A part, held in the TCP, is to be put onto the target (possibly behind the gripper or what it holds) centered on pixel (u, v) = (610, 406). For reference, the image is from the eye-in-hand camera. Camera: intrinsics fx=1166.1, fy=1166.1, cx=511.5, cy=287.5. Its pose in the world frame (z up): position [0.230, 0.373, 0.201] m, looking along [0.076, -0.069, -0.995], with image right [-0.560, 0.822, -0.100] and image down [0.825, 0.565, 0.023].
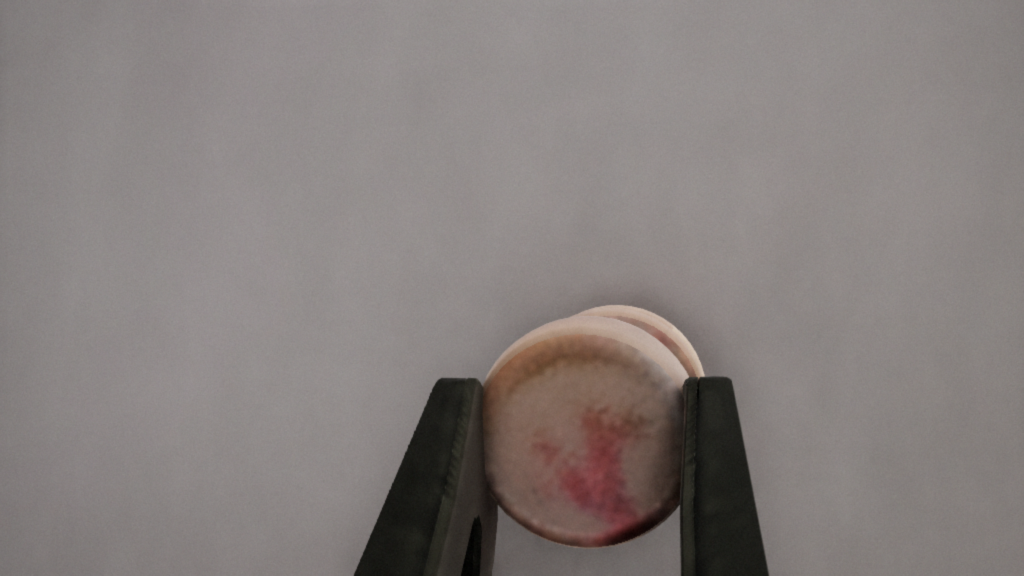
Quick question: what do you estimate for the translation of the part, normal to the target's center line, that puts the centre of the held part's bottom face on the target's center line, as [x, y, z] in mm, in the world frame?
[-0.3, 2.1, 0.0]
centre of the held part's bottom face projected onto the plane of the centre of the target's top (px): (596, 399)
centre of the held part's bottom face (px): (591, 418)

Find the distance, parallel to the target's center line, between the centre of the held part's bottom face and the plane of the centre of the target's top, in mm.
Unclear when looking along the axis: probably 7 to 24 mm. A look from the side would help.

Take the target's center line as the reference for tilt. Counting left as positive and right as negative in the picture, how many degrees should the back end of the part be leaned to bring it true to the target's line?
-4°

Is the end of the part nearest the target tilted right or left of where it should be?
right

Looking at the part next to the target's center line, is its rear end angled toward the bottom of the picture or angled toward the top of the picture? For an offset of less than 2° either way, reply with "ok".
down

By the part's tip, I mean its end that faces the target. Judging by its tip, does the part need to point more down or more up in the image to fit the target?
down
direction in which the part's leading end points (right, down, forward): [0.17, -0.17, 0.97]

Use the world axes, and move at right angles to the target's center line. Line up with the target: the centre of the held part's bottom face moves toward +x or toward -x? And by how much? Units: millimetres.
0 mm
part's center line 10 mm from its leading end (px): (582, 443)

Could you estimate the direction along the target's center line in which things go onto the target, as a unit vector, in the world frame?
[0.00, 0.00, -1.00]

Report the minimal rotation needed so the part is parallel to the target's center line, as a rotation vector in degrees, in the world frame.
[2, -9, 0]

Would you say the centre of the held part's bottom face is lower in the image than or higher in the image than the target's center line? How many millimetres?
higher, 1 mm
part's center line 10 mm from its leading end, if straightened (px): (588, 431)
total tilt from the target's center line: 10°
